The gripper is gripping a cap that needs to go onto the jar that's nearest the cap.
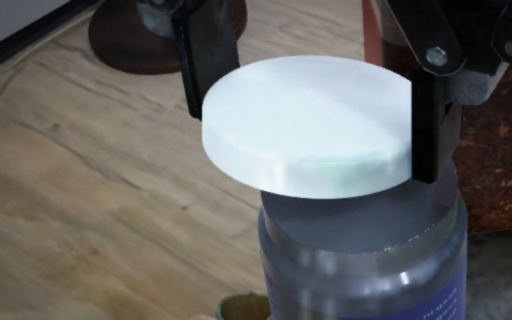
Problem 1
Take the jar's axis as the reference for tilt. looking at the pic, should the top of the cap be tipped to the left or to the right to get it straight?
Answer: left
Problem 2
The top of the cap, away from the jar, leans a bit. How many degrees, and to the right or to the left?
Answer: 6° to the right
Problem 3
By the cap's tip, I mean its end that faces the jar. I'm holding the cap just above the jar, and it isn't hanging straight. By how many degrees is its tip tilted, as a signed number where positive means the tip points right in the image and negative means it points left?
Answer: -6°
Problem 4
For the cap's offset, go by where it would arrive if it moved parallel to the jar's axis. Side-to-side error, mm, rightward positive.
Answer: -11.2 mm
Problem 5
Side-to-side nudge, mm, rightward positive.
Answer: 11.2 mm
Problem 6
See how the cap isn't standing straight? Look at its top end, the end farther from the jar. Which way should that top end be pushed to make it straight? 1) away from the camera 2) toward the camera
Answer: 2
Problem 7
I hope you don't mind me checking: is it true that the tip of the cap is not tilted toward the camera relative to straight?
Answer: No
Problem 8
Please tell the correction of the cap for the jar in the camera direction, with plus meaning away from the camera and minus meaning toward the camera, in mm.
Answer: -3.4 mm
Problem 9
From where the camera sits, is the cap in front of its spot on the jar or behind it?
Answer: behind
